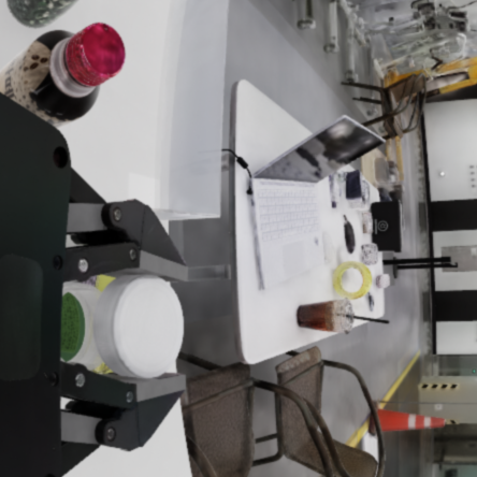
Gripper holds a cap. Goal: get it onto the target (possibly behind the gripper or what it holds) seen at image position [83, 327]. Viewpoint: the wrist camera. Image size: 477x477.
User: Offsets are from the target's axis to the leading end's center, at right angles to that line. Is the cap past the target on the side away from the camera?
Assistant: Yes
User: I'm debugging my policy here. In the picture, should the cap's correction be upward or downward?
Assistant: Downward
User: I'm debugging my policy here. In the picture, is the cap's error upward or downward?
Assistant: Upward
